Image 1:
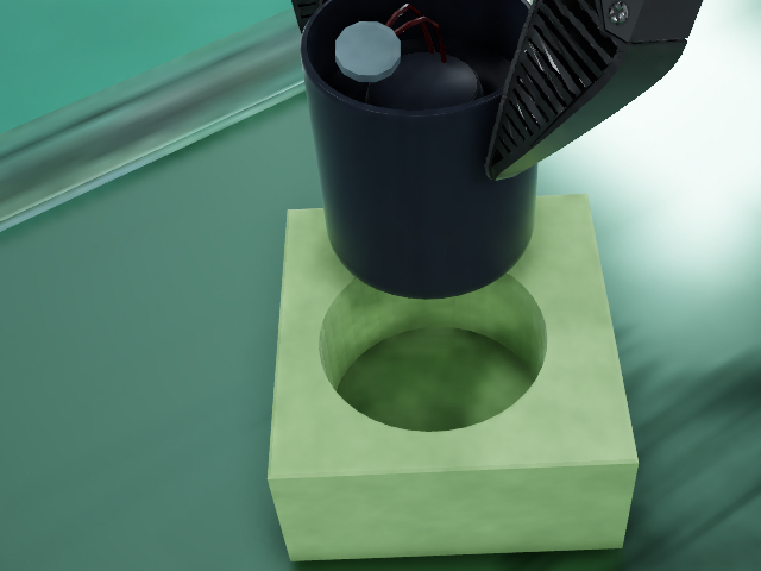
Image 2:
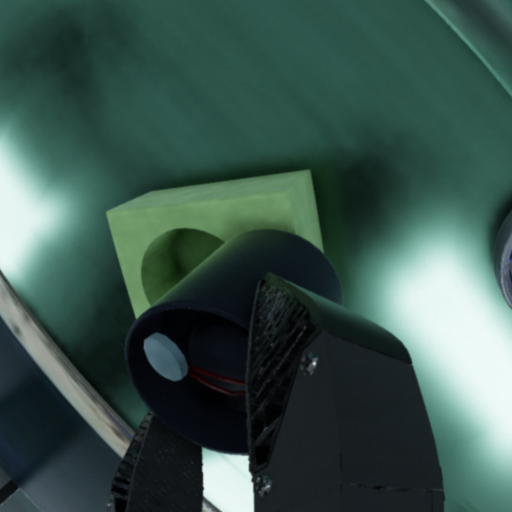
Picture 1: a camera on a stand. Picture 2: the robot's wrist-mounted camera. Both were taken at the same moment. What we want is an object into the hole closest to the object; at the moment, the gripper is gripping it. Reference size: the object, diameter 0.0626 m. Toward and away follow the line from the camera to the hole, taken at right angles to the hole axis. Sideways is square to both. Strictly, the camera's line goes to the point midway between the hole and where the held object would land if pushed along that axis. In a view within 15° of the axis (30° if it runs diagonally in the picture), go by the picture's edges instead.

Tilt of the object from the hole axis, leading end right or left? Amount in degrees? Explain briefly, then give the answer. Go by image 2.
Leading end at (274, 292)
50 mm back along its center line: (230, 356)
If it were straight, that would be at (231, 356)
The difference has a component of 0.1 px left
At about 2.84 px/mm, that's 0.1 / 2.84 = 0.0 mm
Its rear end leans asin(0.0 / 50) = 0° that way
=> 0°
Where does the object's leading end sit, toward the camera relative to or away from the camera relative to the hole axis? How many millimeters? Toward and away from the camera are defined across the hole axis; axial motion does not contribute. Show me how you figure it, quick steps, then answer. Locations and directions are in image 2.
Image 2: leading end at (274, 292), hole at (195, 289)
Image 1: leading end at (430, 224), hole at (432, 336)
Let g be the gap along the axis, d the offset away from image 2's camera, and s the offset to the right in image 2
s ≈ 28.8 mm
In image 2 it looks -23.8 mm out along the axis: 0.63 g + 0.77 d - 0.08 s = -23.8
In image 1 it looks 34.0 mm out along the axis: 0.63 g - 0.58 d + 0.52 s = 34.0
Solving: g = 2.6 mm, d = -30.0 mm
=> 30.0 mm toward
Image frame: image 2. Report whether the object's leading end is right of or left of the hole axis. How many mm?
28.8 mm right
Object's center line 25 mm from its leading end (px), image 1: (427, 162)
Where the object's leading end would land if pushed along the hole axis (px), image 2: (276, 290)
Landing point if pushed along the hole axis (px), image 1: (430, 230)
